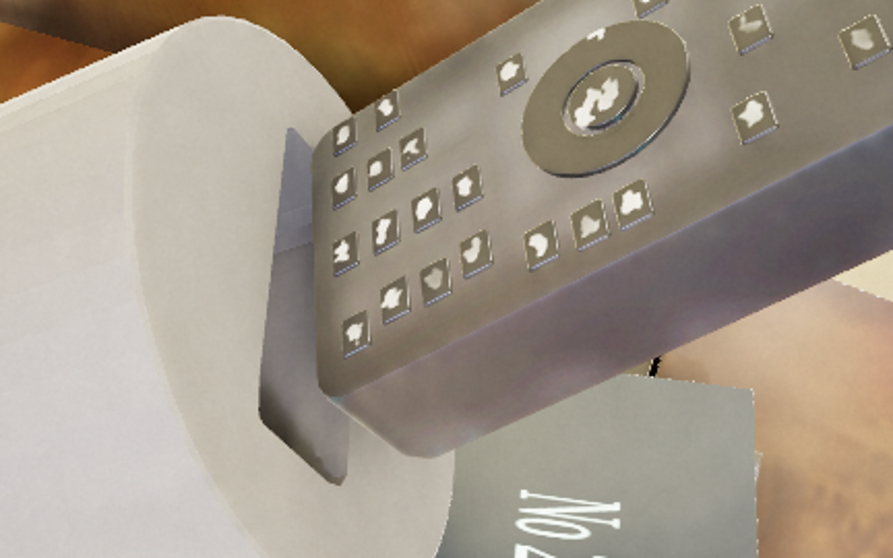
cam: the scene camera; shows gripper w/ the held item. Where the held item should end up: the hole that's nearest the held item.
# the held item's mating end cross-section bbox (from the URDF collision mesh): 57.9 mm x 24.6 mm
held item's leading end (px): [353, 298]
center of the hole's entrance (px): [315, 300]
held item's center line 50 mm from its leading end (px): [621, 155]
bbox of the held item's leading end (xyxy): [307, 148, 405, 467]
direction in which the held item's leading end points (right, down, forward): [-0.75, 0.46, 0.47]
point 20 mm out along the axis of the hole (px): [424, 266]
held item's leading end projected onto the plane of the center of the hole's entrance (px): [332, 305]

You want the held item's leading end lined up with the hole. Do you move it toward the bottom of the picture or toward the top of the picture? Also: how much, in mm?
up, 1.6 mm

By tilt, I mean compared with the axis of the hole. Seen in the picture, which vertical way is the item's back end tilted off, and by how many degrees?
Up, 9.9°

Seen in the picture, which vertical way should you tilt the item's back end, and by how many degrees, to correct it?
Down, 9.9°

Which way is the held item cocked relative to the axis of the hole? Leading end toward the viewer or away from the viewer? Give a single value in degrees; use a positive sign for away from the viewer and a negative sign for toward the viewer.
1.1

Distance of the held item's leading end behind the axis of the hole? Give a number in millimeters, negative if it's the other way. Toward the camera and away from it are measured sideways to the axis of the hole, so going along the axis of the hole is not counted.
5.2

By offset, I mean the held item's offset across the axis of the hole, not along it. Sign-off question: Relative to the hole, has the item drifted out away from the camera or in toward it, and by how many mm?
Out away from the camera, 5.2 mm
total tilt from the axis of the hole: 10.0°
